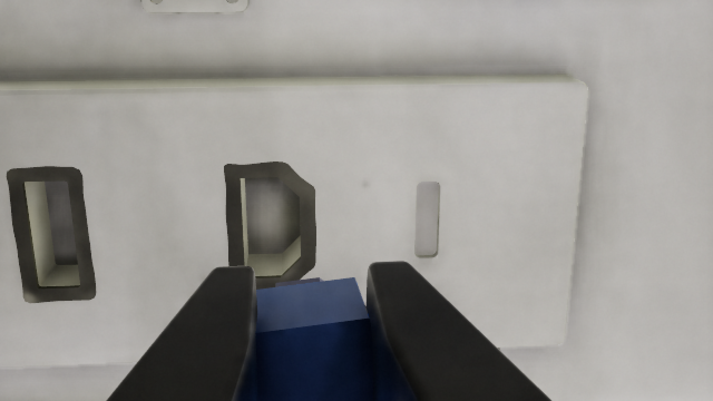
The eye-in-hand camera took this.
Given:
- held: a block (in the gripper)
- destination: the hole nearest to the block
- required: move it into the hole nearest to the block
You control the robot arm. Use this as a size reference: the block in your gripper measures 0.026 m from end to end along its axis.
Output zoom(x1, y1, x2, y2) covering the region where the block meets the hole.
zoom(120, 51, 470, 401)
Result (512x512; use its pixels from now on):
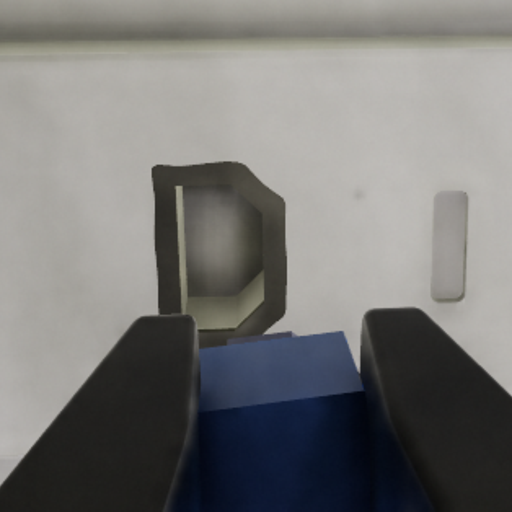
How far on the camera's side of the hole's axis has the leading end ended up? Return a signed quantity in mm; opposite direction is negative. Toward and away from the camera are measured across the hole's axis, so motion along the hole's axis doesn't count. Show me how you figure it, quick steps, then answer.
Leading end at (281, 420), hole at (220, 260)
Gap along the axis ≈ 32.1 mm
Pushed straight in, it lands at (274, 292)
Its miss has a component of 31.7 px away from the camera
Scale that way ≈ 7.87 px/mm
Offset = 31.7 / 7.87 = 4.0 mm
=> -4.0
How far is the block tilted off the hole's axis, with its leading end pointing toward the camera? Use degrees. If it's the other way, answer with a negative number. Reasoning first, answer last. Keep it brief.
If it were straight, the block would be seen about 28° from end-on
It's seen about 20° from end-on
Its back end leans 28 - 20 = 8° toward the camera, so its leading end points away from the camera
=> -8
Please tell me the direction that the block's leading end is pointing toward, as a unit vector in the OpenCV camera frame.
[-0.09, -0.16, 0.98]
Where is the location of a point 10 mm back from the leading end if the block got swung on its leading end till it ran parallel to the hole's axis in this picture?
(283, 477)
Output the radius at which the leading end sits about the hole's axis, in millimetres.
7.6
